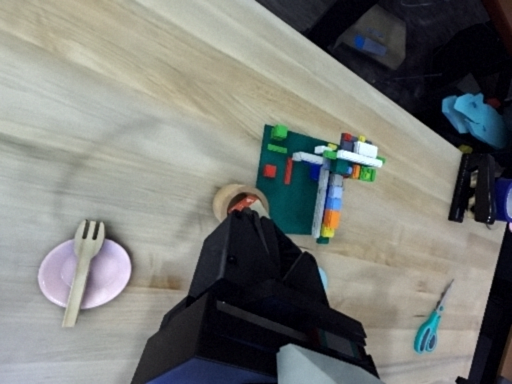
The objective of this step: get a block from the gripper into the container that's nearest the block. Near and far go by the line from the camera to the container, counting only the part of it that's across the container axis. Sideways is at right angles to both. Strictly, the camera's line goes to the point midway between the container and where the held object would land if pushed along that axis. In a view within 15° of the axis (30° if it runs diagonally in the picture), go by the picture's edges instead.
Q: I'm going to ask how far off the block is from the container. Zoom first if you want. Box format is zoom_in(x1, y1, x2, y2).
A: zoom_in(200, 160, 300, 260)
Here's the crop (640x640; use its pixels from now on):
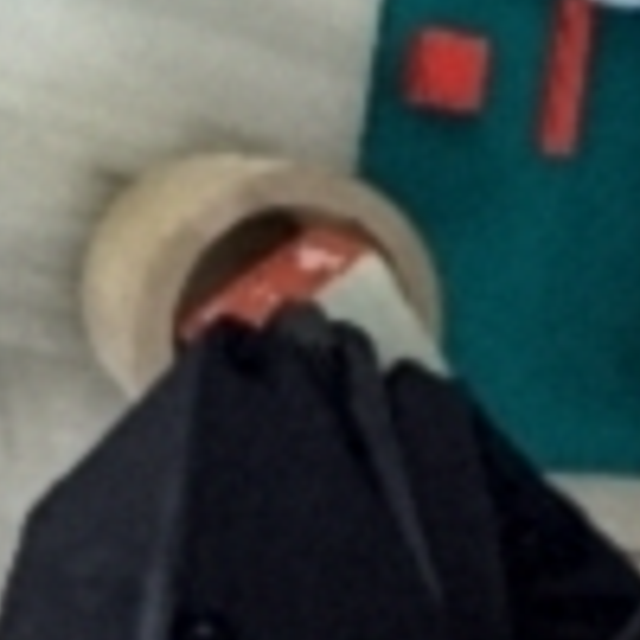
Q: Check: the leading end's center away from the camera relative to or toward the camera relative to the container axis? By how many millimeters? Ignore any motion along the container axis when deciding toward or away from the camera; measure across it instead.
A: Toward, 0.4 mm
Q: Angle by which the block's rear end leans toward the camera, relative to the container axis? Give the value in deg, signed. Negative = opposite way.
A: 0
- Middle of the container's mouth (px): (296, 330)
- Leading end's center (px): (289, 345)
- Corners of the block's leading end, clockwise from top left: (175, 325), (310, 228), (394, 363), (268, 461)
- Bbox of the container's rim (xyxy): [173, 206, 410, 452]
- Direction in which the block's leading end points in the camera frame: [-0.37, -0.08, 0.93]
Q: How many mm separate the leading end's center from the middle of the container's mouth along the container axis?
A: Hard to tell at this size: probably 0 to 10 mm. A closer look would help.
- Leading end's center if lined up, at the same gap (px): (299, 331)
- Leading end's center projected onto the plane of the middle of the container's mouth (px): (286, 343)
